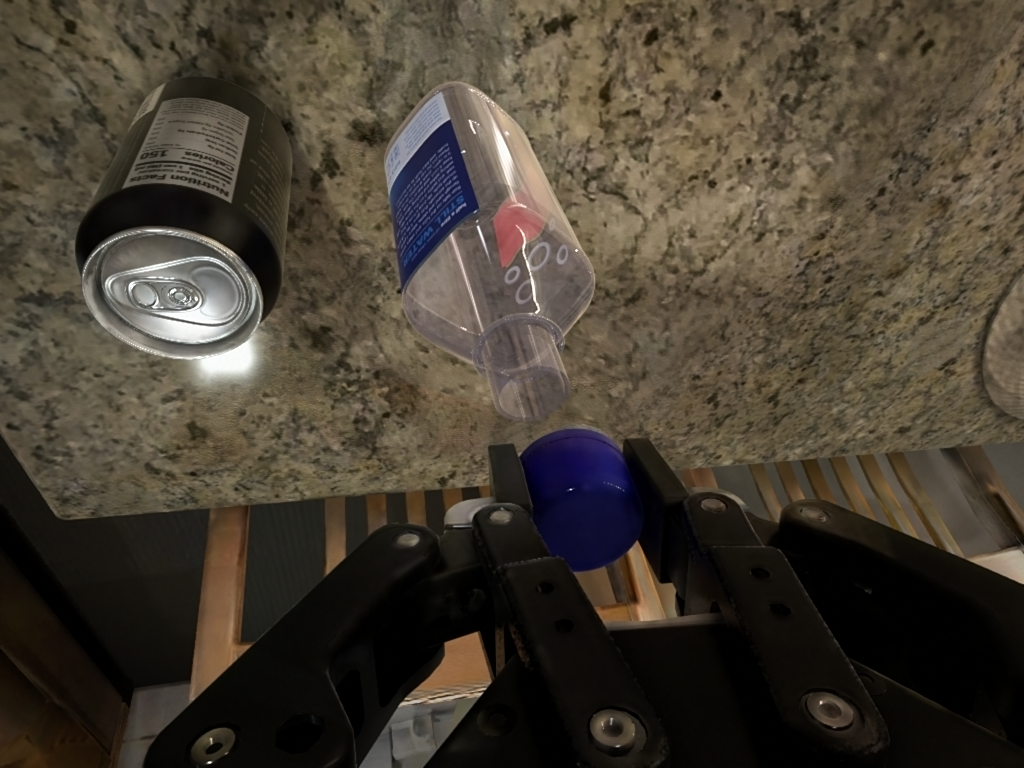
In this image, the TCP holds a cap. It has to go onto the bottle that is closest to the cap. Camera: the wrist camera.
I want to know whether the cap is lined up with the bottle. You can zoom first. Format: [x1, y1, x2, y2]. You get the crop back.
[380, 210, 760, 590]
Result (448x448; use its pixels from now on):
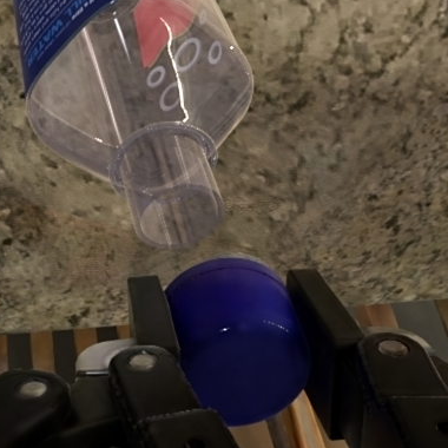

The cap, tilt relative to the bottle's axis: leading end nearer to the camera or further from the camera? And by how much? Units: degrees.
Further, 16°

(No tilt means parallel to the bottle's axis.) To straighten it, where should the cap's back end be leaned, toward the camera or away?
It should be leaned away from the camera.

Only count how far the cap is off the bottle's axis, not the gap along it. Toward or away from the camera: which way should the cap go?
Away from the camera

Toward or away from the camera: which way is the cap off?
Toward the camera

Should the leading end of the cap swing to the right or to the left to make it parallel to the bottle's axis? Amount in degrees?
Left, 2°

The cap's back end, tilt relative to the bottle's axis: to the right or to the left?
Left

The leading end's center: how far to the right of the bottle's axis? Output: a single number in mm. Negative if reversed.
3.0

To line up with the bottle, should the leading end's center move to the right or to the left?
Left

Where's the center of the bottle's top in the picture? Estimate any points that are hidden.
(179, 217)

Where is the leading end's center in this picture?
(222, 312)

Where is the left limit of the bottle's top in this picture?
(134, 232)

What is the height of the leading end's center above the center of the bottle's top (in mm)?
37.8 mm

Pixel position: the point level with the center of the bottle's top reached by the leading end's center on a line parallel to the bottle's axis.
(185, 198)

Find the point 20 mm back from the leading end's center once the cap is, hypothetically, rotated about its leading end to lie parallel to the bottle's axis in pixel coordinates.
(247, 388)
